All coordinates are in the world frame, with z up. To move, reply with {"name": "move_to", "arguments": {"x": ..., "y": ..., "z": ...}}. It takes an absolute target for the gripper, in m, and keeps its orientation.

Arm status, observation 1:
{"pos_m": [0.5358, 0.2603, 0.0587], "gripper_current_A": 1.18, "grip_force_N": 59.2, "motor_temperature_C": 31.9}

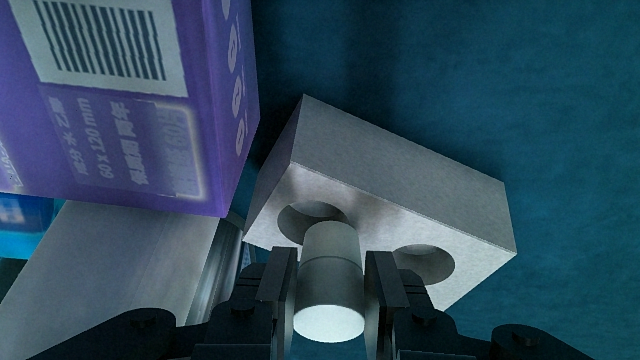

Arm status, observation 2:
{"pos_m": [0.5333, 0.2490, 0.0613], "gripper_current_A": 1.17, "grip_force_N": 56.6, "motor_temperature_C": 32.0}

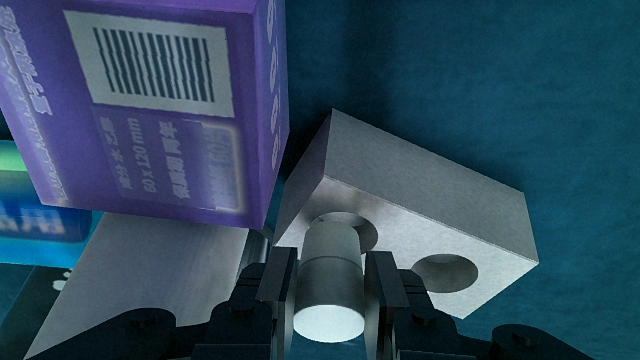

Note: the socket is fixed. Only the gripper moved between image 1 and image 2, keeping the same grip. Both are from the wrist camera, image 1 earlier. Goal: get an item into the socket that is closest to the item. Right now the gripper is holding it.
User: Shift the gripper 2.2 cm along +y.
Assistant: {"name": "move_to", "arguments": {"x": 0.5333, "y": 0.2710, "z": 0.0613}}
